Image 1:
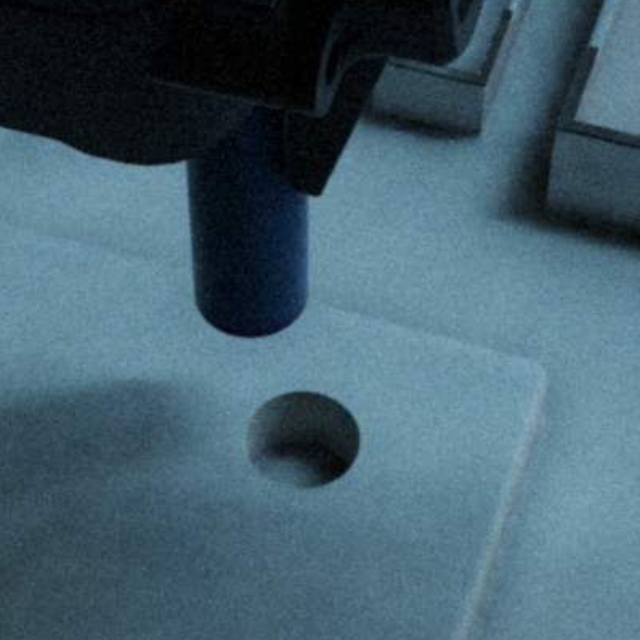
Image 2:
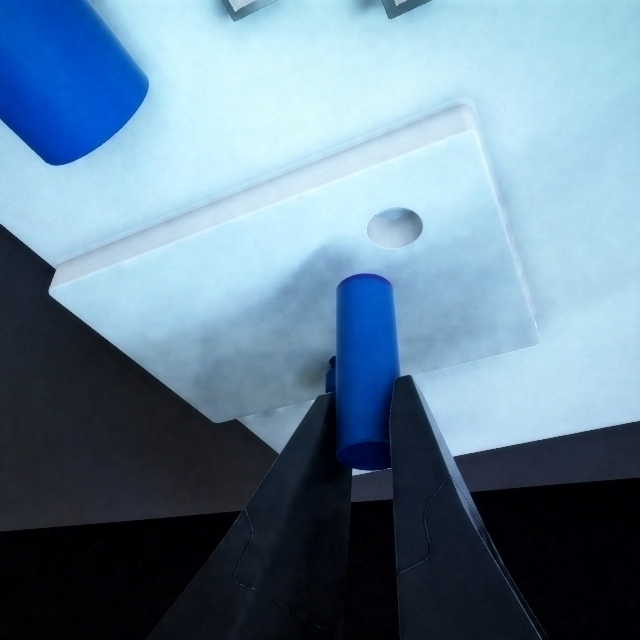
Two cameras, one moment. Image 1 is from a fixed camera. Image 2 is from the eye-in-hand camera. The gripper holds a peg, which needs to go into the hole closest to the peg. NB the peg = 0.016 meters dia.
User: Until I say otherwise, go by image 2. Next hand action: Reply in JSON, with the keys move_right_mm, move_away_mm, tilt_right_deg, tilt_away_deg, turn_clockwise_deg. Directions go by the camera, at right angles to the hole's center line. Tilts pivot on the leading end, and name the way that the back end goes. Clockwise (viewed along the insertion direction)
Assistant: {"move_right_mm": 10.3, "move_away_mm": 2.1, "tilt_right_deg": 1, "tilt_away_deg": 0, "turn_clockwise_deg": 0}
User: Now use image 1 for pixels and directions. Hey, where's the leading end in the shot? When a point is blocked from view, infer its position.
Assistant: (251, 293)
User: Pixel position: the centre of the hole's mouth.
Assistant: (301, 438)
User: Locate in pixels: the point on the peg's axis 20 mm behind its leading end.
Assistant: (248, 205)
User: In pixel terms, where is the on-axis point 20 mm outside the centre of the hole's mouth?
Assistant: (302, 361)
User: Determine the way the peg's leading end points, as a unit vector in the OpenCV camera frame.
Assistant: [0.09, 0.55, 0.83]
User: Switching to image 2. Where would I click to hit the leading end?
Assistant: (364, 291)
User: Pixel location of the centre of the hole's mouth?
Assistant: (394, 229)
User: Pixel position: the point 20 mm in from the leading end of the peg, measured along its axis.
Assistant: (367, 350)
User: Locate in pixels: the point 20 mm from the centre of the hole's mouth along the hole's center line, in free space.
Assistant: (400, 277)
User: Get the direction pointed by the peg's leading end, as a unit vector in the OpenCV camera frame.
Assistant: [0.01, -0.79, 0.62]
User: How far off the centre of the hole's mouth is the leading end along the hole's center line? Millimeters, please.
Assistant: 25.8 mm
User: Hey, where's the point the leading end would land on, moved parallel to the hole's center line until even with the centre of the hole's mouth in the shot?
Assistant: (360, 227)
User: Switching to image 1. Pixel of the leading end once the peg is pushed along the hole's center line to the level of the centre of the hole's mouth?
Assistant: (252, 395)
